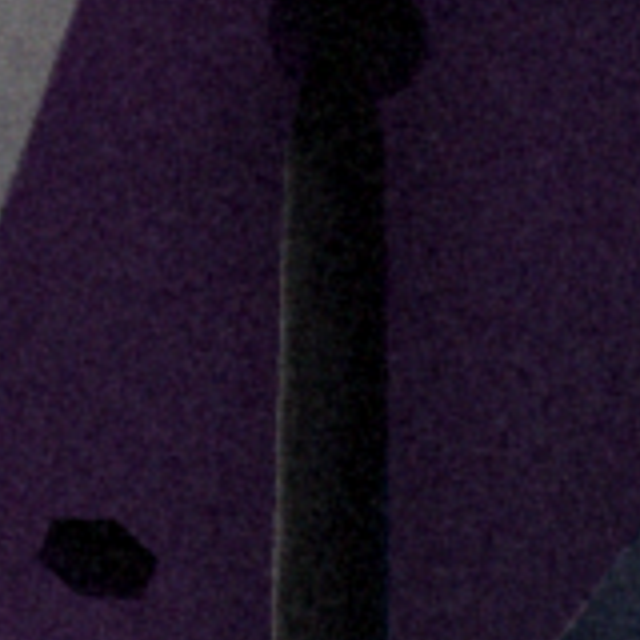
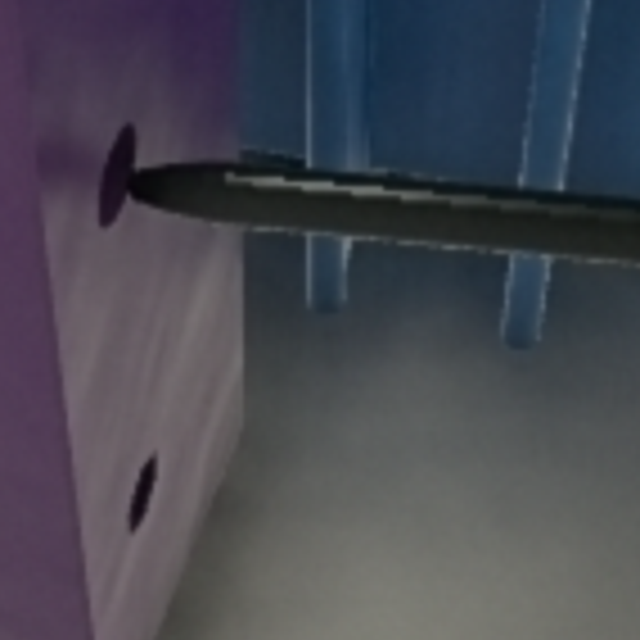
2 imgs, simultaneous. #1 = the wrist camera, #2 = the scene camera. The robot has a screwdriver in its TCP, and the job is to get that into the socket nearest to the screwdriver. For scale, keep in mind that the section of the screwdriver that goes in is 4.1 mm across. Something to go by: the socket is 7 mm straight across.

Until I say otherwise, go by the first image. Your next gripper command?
Swing the screwdriver's rear end 11.9° left and 2.2° towards the camera, pivoting on its leading end. Then push it straight in.
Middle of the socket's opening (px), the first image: (347,35)
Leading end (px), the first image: (336,48)
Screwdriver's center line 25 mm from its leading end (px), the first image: (332,506)
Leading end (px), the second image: (127,184)
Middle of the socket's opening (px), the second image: (117,176)
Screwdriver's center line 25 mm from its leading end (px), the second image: (524,220)
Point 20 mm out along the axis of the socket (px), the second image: (421,253)
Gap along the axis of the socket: 0.7 mm
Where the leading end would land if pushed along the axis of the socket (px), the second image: (116,181)
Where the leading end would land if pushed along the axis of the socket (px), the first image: (339,38)
